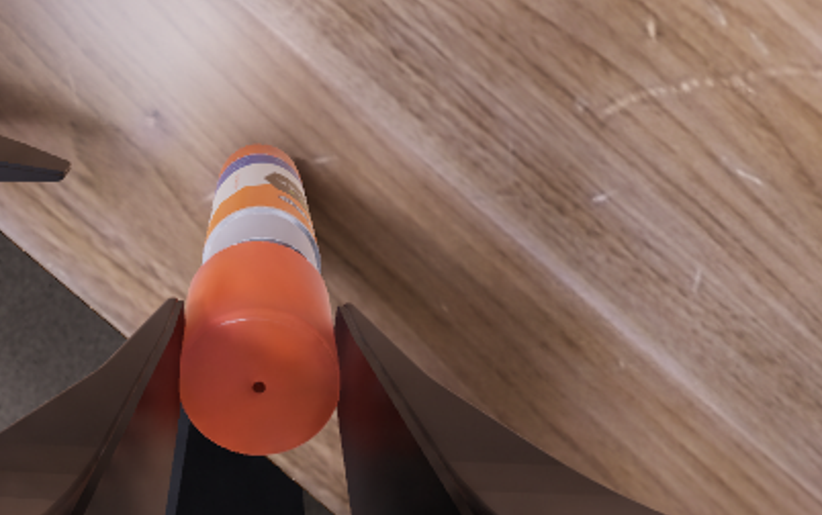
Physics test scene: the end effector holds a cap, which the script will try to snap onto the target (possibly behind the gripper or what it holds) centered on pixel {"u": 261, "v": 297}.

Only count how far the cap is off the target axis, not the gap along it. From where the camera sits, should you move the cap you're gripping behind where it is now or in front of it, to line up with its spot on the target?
Behind
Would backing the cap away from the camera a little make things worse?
No
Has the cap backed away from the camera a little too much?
No
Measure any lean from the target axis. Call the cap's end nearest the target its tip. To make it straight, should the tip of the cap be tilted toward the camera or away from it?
The tip should be tilted 8° away from the camera.
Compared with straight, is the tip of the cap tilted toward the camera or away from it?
The tip is tilted 8° toward the camera.
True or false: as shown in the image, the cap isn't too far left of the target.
False
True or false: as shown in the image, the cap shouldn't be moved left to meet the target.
True
